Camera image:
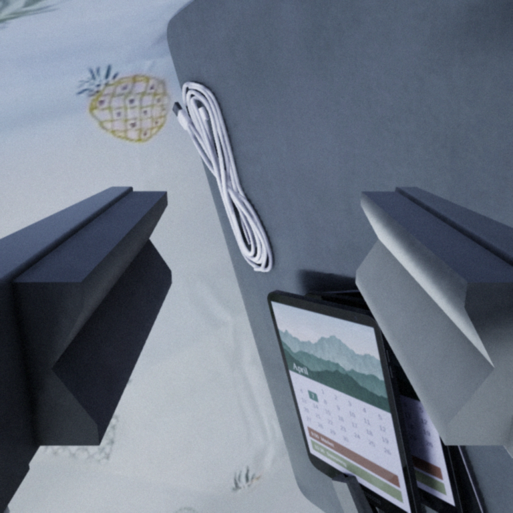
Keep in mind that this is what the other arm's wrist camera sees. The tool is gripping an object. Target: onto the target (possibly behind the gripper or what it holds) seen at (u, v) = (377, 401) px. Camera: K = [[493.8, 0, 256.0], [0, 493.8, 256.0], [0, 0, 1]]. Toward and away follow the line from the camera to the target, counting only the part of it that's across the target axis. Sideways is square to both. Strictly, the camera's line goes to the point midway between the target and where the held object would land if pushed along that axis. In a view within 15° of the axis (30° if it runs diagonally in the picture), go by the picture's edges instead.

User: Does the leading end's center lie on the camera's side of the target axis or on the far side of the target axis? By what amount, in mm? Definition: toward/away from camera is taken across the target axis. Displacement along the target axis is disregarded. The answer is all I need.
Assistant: 1 mm to the far side
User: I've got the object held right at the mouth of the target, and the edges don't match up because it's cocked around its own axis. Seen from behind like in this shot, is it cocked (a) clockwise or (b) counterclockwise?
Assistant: a
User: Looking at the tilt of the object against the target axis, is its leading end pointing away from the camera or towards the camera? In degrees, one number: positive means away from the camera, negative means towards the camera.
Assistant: 1
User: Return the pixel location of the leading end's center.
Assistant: x=343, y=401
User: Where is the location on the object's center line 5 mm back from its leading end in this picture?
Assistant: x=339, y=404
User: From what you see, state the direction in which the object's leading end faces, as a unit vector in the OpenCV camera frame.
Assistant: [0.78, -0.35, 0.52]
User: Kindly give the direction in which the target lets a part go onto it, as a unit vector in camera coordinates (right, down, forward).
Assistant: [0.78, -0.36, 0.50]
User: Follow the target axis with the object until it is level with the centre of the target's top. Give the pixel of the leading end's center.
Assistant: x=364, y=385
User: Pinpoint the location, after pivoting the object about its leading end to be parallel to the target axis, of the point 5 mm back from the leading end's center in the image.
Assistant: x=339, y=404
